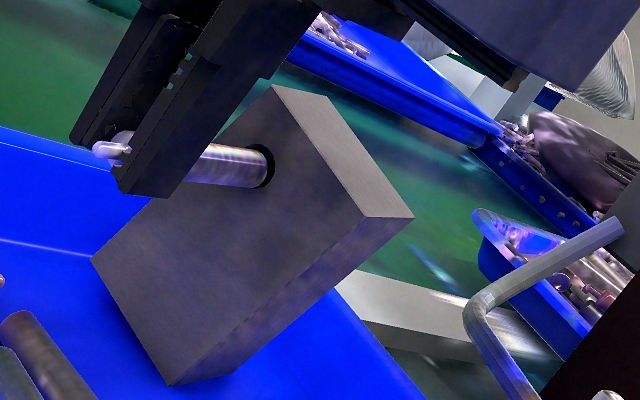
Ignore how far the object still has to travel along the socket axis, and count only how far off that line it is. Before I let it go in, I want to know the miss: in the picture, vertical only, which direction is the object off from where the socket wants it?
Down
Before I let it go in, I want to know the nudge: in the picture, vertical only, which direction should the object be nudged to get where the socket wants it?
Up
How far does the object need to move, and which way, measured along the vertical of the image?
0.8 mm toward the top
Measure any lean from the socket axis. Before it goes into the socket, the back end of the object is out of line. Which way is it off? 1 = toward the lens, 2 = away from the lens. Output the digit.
2
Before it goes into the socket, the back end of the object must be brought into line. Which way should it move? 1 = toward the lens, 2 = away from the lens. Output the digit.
1
